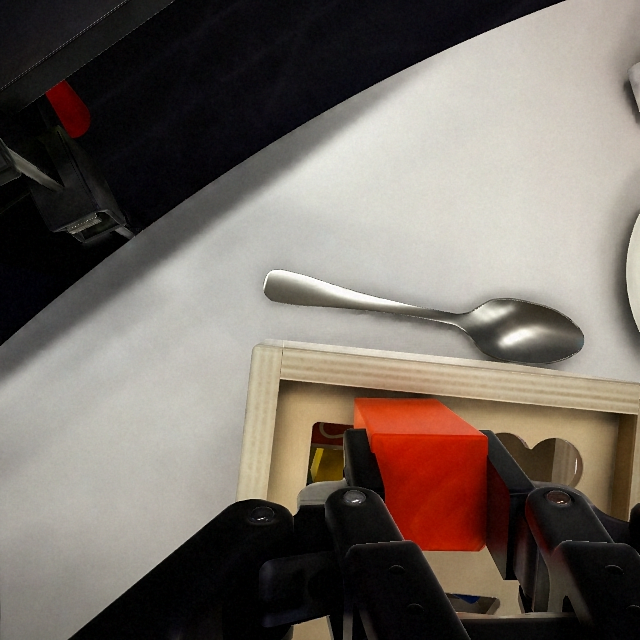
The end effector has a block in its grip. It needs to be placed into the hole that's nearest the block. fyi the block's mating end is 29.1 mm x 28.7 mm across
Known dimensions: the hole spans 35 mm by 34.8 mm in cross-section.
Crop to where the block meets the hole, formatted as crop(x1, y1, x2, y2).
crop(250, 280, 550, 580)
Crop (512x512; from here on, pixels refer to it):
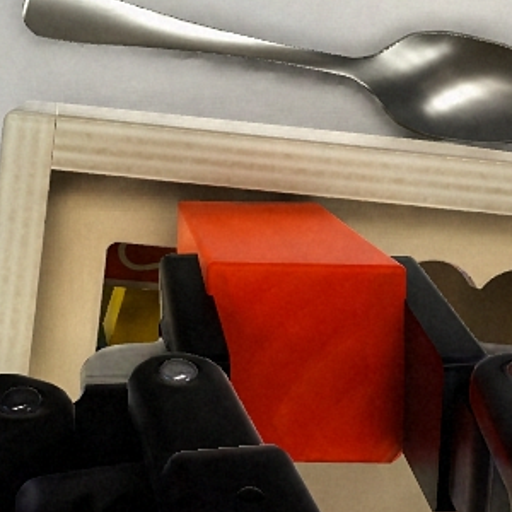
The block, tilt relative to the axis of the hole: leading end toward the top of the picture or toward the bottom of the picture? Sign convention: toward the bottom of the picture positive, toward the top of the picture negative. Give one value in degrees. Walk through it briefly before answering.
Leading end at (247, 272)
50 mm back along its center line: (292, 343)
If it were straight, that would be at (310, 330)
The difference has a component of 12.3 px toward the bottom of the picture
At about 6.56 px/mm, that's 12.3 / 6.56 = 1.9 mm
Its rear end leans asin(1.9 / 50) = 2° that way, so its leading end points toward the top of the picture
So: -2
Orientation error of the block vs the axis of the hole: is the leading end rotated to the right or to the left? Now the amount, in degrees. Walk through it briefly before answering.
Leading end at (247, 272)
50 mm back along its center line: (292, 343)
If it were straight, that would be at (310, 330)
The difference has a component of 17.3 px to the left
At about 6.44 px/mm, that's 17.3 / 6.44 = 2.7 mm
Its rear end leans asin(2.7 / 50) = 3° that way, so its leading end points to the right
So: right, 3°
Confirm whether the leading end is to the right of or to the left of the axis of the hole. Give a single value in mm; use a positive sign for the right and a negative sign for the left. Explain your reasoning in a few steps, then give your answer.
Leading end at (247, 272), hole at (183, 335)
Gap along the axis ≈ 1.3 mm
Pushed straight in, it lands at (246, 270)
Its miss has a component of 63.0 px to the right
Scale that way ≈ 4.89 px/mm
Offset = 63.0 / 4.89 = 12.9 mm
So: 12.9
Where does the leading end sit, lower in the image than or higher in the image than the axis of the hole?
higher
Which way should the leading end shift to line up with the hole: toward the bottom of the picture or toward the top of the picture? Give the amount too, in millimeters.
down, 12.9 mm
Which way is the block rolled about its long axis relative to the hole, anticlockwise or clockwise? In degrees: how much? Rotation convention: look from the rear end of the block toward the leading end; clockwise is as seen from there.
anticlockwise, 6°
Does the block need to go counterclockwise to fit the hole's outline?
No
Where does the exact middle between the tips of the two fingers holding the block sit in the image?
(281, 307)
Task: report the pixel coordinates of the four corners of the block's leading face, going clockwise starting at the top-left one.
(177, 200), (319, 200), (318, 343), (176, 343)
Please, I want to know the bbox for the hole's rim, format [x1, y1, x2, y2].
[88, 240, 277, 430]
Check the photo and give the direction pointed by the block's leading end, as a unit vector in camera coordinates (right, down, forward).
[-0.01, -0.02, 1.00]
